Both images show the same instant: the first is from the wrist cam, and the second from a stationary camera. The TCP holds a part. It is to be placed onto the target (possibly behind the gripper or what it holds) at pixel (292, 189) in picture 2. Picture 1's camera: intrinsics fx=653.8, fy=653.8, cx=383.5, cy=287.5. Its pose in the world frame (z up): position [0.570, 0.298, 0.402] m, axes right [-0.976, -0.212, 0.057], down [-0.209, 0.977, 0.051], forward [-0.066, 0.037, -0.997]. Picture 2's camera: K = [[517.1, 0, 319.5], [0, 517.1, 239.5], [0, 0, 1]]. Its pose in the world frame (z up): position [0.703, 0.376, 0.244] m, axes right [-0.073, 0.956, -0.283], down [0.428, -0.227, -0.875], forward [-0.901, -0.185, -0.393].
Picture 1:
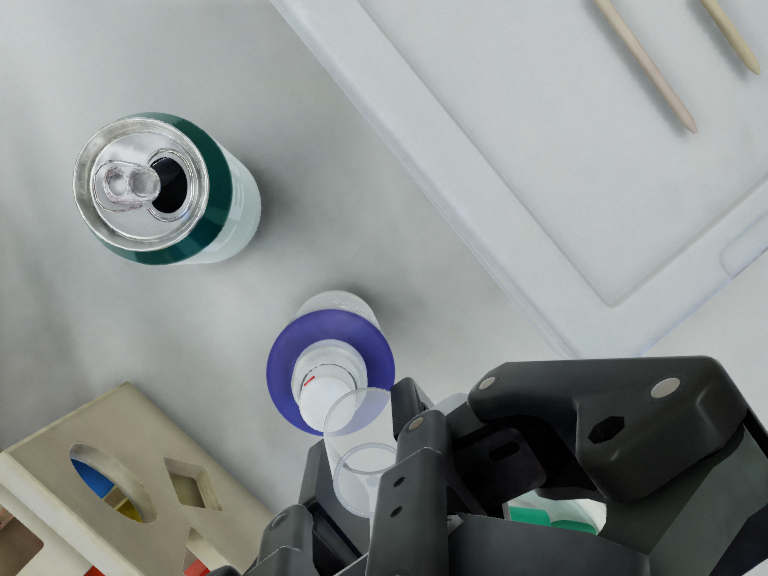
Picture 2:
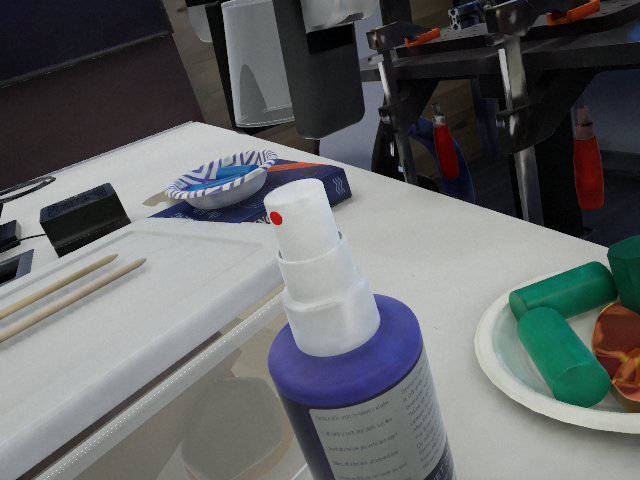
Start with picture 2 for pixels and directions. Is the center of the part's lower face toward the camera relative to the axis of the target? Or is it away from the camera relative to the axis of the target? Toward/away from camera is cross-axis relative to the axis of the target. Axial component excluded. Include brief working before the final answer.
Picture 2: leading end at x=279, y=115, target at x=292, y=189
Picture 1: leading end at x=369, y=430, target at x=327, y=404
Let g be the gap along the axis, d the offset away from picture 2's camera, and s the offset to the right in picture 2
s ≈ 3.3 mm
In picture 2 it looks 21.5 mm out along the axis: 0.96 g + 0.29 d = 21.5
In picture 1 it looks 12.6 mm across the axis (right is positive): 0.99 d + 0.13 s = 12.6
Solving: g = 18.7 mm, d = 12.3 mm
=> away

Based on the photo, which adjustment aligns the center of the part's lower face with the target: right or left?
left

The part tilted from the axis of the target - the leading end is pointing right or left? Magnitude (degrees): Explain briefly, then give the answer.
Leading end at x=279, y=115
30 mm back along its center line: x=256, y=3
If it were straight, that would be at x=244, y=6
The difference has a component of 12.5 px right
At about 3.74 px/mm, that's 12.5 / 3.74 = 3.3 mm
Its back end leans asin(3.3 / 30) = 6° that way, so its leading end points left
=> left, 6°

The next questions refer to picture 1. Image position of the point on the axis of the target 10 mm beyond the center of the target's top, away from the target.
x=326, y=412

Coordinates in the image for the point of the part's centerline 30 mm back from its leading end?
x=373, y=478

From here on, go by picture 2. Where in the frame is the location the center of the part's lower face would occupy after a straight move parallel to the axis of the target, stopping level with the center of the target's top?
x=299, y=175

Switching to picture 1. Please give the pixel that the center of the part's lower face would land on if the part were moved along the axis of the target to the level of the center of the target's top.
x=367, y=414

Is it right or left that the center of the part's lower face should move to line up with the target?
left

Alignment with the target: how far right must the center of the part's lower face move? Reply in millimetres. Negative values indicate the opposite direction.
-12.3

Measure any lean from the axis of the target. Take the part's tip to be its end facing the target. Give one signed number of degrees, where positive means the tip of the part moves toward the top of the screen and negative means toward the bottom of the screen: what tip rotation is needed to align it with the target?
-6

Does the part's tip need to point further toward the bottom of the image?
Yes
